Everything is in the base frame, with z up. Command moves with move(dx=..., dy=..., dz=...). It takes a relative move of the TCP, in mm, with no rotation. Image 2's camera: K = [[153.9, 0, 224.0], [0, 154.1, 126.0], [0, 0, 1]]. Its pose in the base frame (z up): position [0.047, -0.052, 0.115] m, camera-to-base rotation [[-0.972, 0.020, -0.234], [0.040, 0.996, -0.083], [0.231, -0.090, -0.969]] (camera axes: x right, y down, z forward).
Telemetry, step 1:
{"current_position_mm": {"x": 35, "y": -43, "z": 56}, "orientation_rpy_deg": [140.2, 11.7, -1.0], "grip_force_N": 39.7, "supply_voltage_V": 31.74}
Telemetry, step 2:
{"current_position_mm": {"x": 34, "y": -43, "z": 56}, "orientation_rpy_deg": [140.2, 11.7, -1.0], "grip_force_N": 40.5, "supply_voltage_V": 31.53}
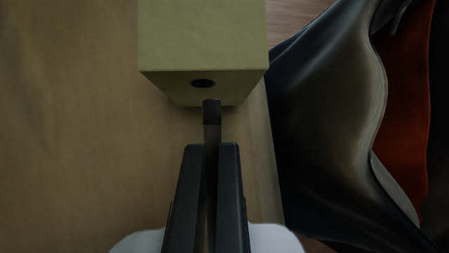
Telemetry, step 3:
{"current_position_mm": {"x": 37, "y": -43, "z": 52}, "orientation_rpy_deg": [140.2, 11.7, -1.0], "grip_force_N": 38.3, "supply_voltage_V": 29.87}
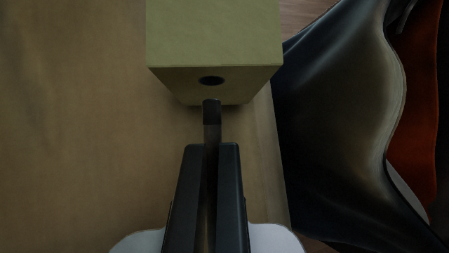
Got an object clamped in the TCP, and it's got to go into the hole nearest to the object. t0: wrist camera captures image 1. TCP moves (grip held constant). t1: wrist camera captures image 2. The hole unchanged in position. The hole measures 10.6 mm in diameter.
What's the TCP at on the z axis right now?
52

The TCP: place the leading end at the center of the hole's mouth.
move(dx=-1, dy=-9, dz=-3)

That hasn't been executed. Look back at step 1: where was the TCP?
{"x": 35, "y": -43, "z": 56}
